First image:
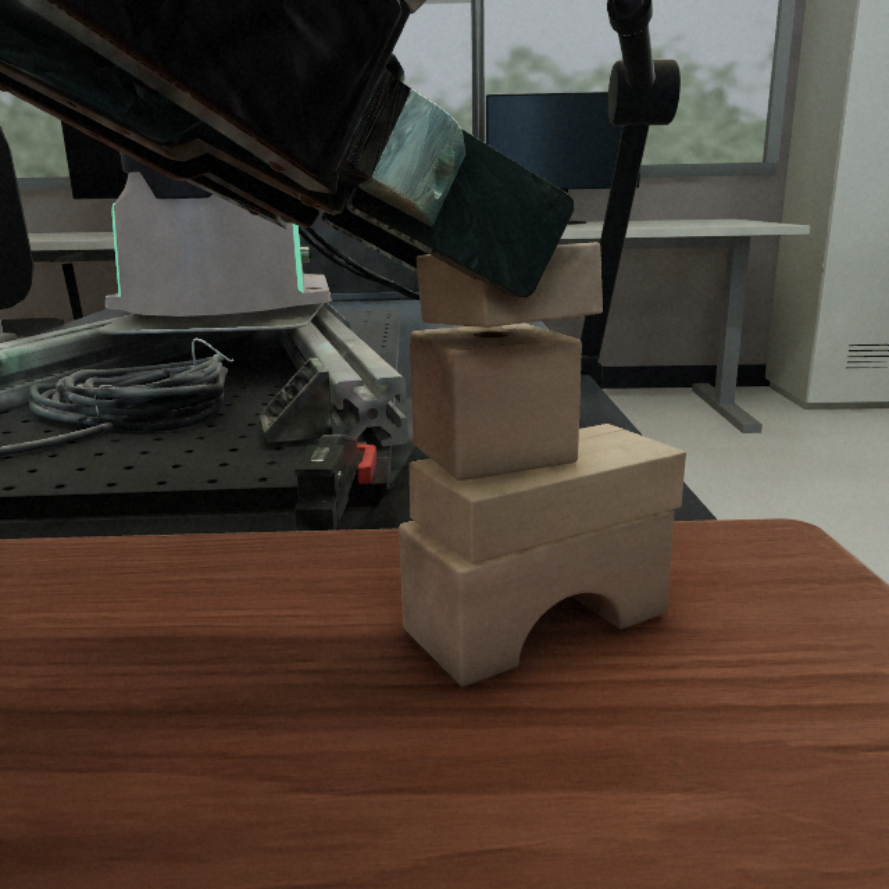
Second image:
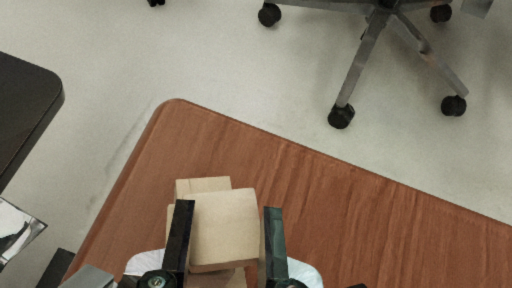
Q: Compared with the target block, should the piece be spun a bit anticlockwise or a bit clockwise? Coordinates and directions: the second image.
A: clockwise
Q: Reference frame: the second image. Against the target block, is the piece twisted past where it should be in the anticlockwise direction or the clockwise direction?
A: anticlockwise
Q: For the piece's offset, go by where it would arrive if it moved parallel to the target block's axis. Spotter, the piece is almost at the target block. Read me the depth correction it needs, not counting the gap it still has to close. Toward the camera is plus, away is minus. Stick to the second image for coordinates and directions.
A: +3.0 mm
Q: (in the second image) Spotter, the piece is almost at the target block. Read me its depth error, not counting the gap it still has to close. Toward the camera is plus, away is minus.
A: -3.0 mm
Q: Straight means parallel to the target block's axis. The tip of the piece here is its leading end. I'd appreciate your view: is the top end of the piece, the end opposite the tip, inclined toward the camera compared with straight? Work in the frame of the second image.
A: Yes
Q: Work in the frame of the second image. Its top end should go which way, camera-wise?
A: Away from the camera.
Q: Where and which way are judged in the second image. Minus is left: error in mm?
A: 7.6 mm
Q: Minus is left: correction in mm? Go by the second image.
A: -7.6 mm
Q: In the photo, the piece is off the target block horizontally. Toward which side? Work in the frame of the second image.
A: The right side
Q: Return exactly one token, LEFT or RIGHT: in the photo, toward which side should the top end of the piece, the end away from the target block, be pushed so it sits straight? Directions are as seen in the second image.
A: RIGHT
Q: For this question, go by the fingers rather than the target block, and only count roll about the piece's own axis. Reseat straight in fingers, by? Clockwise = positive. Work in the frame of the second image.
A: +12°
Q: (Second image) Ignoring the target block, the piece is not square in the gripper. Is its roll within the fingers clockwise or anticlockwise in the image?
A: Anticlockwise
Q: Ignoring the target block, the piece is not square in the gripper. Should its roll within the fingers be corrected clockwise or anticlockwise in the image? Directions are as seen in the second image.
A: Clockwise
